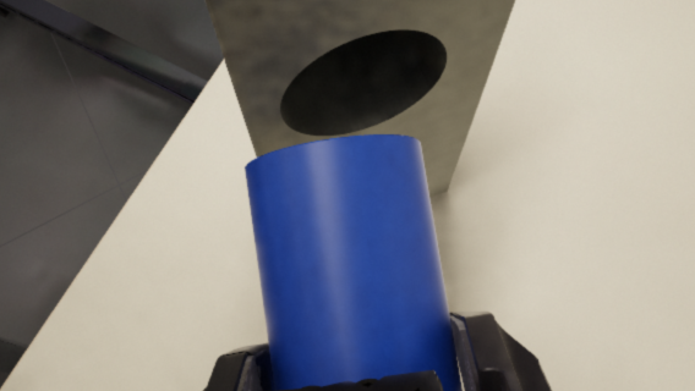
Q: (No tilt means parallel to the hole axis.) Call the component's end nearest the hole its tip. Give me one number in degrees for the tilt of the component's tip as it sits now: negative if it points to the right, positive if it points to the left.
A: -12.6°
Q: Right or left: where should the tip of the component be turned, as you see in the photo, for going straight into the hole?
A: left
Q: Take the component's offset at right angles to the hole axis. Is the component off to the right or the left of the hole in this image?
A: The left
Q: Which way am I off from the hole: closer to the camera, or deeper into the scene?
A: Closer to the camera.
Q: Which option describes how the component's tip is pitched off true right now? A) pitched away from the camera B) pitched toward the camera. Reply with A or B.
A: B
